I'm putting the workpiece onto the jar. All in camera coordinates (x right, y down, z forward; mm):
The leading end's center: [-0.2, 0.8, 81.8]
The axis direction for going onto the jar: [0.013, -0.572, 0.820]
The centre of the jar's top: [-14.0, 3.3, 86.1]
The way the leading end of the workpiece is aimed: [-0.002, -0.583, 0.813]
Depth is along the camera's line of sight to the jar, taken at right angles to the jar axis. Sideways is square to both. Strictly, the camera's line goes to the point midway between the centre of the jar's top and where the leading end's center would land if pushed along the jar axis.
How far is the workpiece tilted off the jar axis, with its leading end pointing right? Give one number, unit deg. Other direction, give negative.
-1
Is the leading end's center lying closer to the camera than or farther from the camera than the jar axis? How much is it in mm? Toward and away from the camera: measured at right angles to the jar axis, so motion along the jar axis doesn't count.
Closer, 6.7 mm
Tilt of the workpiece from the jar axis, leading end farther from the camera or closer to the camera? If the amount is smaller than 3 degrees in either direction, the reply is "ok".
ok
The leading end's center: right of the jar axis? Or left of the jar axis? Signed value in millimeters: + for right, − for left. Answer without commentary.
+13.0
